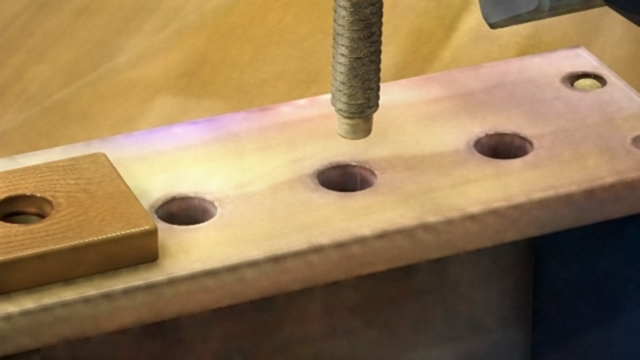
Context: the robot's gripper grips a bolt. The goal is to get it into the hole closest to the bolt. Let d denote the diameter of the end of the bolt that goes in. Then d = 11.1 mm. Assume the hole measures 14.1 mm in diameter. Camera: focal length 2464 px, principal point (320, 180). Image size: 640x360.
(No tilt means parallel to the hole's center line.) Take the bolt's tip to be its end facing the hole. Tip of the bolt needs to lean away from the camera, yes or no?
No

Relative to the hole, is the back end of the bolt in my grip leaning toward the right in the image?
Yes

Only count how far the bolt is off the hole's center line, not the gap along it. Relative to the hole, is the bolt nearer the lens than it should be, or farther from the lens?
Farther

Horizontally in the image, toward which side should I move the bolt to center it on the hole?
The left.

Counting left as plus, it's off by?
-1.7 mm

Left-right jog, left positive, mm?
1.7 mm
